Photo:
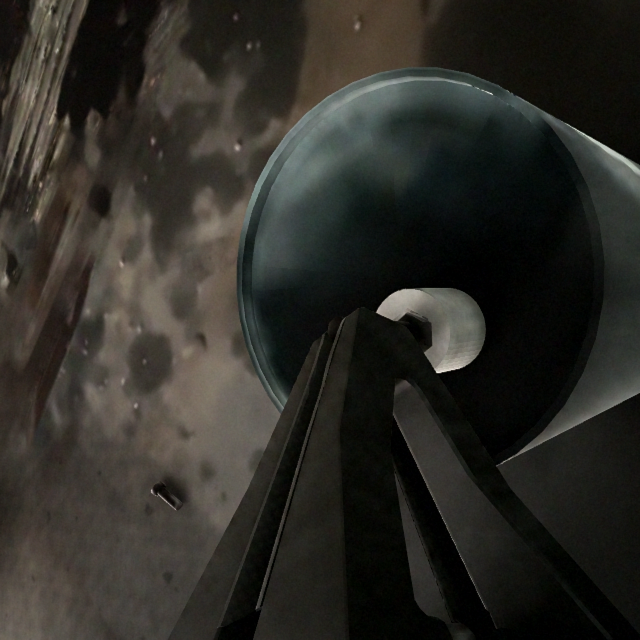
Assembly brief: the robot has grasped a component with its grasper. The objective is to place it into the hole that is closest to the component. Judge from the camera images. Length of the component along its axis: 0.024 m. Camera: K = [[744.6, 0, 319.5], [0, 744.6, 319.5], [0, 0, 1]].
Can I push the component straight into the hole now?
No. Tilt the component's tail end 5.6° toward the bottom of the picture and 9.7° nearer to the camera, pivoting on its leading end. Move the component 0.7 mm toward the top of the picture and 2.7 mm further from the camera. Then guide it straight in.
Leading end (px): (418, 335)
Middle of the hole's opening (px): (409, 333)
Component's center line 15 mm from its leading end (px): (369, 333)
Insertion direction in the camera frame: [0.58, -0.04, 0.81]
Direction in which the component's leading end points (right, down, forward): [0.72, 0.04, 0.70]
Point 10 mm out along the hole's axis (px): (385, 335)
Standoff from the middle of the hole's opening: 1.7 mm
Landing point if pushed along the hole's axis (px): (421, 335)
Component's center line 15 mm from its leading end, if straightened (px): (380, 340)
